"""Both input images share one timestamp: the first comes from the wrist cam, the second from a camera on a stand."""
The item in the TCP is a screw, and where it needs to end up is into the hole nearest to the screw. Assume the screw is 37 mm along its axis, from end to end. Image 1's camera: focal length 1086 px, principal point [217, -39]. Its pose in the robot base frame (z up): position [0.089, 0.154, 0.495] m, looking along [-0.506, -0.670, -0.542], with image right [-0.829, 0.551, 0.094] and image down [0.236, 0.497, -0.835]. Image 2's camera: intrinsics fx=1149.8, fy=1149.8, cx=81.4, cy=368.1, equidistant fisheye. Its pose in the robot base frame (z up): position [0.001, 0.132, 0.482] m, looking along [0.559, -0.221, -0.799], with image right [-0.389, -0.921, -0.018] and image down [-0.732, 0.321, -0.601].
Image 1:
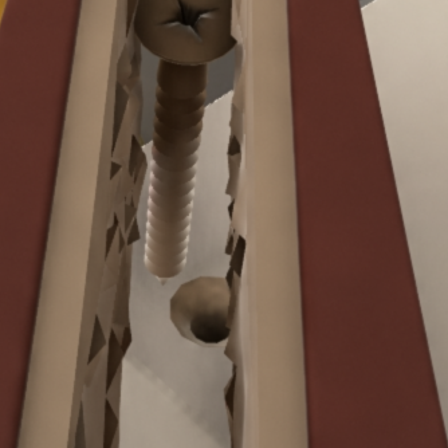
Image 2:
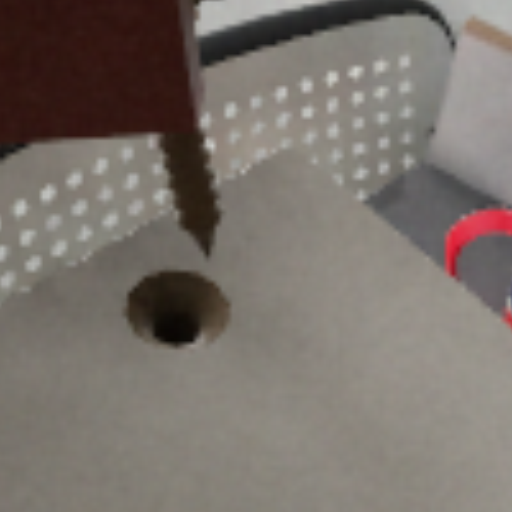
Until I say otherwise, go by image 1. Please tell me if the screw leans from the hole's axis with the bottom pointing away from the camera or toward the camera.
Away

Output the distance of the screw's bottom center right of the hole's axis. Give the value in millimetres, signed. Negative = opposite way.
-4.7

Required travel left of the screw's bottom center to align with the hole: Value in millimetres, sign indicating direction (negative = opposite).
-4.7

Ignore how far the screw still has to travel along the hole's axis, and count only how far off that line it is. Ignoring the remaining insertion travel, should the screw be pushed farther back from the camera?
No.
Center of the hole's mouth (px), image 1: [212, 310]
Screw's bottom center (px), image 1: [162, 286]
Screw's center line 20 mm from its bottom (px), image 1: [174, 159]
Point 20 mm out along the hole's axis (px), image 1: [236, 141]
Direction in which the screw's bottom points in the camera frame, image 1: [-0.08, 0.69, 0.72]
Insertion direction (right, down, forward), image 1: [-0.09, 0.83, 0.54]
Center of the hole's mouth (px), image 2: [177, 309]
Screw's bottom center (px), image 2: [209, 260]
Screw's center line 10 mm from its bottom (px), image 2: [186, 160]
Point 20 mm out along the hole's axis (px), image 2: [192, 96]
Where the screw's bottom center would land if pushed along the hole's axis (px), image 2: [208, 266]
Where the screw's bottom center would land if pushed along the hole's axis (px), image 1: [162, 291]
